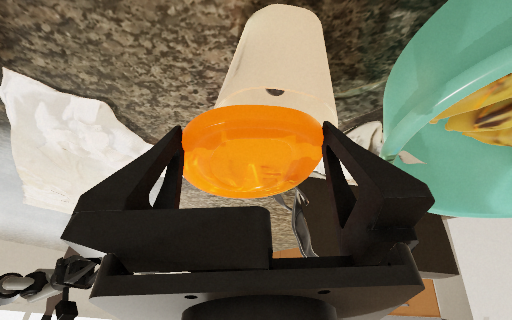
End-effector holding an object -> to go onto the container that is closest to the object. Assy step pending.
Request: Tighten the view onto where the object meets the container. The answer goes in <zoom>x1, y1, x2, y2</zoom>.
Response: <zoom>140, 0, 430, 290</zoom>
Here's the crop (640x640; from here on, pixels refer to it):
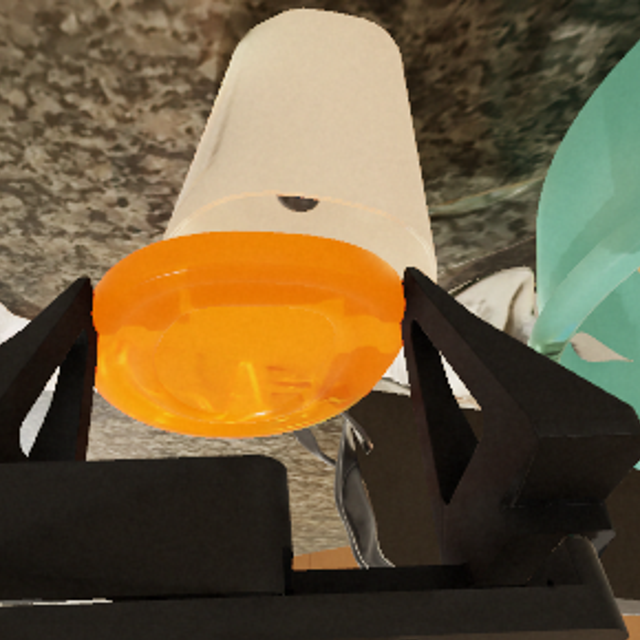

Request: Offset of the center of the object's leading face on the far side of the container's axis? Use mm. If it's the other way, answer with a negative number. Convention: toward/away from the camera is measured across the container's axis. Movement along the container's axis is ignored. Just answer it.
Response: 4

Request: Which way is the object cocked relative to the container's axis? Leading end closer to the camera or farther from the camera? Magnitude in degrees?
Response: Closer, 4°

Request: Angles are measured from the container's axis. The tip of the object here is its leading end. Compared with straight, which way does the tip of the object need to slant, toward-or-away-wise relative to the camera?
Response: Away from the camera

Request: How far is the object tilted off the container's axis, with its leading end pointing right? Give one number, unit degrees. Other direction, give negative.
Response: -7

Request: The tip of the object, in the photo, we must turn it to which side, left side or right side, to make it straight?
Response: right
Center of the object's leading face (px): (238, 350)
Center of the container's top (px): (278, 321)
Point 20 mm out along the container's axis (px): (274, 371)
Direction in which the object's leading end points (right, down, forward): [-0.03, -0.90, 0.44]
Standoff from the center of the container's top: 11 mm
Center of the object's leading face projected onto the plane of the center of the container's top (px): (241, 323)
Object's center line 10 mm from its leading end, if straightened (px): (234, 375)
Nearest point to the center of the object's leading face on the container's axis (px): (276, 347)
